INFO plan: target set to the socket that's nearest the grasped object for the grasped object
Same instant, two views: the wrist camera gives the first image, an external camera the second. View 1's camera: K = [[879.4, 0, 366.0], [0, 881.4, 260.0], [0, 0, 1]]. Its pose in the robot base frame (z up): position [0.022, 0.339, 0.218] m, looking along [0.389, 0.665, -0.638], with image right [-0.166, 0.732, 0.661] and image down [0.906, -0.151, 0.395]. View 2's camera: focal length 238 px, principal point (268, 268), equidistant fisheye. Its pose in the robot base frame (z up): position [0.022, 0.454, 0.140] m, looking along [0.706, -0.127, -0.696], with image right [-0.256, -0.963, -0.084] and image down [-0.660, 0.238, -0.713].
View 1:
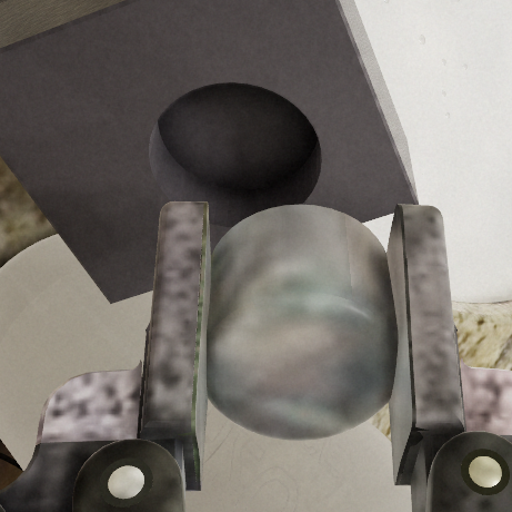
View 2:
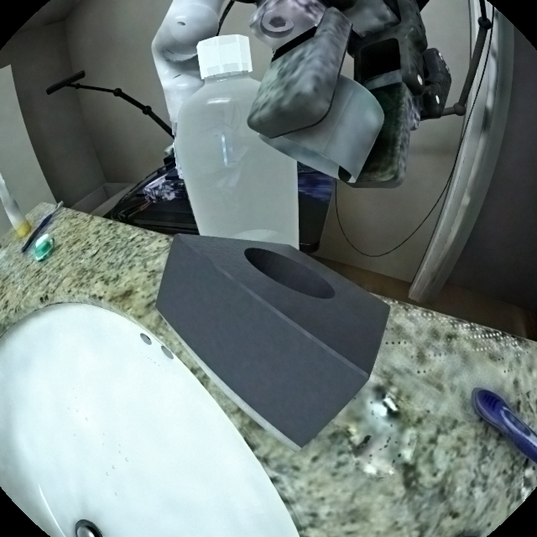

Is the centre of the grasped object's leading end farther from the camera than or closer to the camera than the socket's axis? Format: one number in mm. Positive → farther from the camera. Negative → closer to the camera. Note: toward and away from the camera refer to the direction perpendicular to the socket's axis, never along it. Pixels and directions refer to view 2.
-6.7

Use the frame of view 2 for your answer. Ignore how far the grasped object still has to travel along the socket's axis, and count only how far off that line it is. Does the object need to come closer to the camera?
No.

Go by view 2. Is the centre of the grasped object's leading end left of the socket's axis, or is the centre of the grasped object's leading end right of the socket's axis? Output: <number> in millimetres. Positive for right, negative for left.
-10.3

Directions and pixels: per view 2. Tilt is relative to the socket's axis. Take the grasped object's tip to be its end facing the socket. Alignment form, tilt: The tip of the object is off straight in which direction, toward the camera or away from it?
The tip is off straight by 2.2° away from the camera.

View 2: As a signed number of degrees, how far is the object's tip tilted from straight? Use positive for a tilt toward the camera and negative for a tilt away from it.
-2.2°

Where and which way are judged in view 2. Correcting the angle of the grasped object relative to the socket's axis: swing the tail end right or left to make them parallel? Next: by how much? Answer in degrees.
Left, 1.5 degrees

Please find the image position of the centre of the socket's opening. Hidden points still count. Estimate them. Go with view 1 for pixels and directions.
(236, 159)

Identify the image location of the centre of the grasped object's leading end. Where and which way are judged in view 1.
(299, 281)

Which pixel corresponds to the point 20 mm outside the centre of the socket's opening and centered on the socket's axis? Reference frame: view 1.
(230, 221)

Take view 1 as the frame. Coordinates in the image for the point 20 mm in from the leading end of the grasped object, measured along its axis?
(301, 365)

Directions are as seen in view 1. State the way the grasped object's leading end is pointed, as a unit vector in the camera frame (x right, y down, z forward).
[-0.07, -0.60, 0.80]

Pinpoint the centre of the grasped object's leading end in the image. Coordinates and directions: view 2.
(306, 158)

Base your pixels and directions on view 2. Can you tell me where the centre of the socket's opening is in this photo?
(290, 270)

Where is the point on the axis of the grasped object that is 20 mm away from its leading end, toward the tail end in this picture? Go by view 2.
(334, 102)

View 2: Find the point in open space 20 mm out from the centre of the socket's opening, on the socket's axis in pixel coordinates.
(317, 215)

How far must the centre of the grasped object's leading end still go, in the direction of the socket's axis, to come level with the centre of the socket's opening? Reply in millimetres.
34.0 mm

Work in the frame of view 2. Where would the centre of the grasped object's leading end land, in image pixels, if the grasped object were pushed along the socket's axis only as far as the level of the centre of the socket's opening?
(258, 261)

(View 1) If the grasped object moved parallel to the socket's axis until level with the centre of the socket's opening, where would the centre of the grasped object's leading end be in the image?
(298, 168)
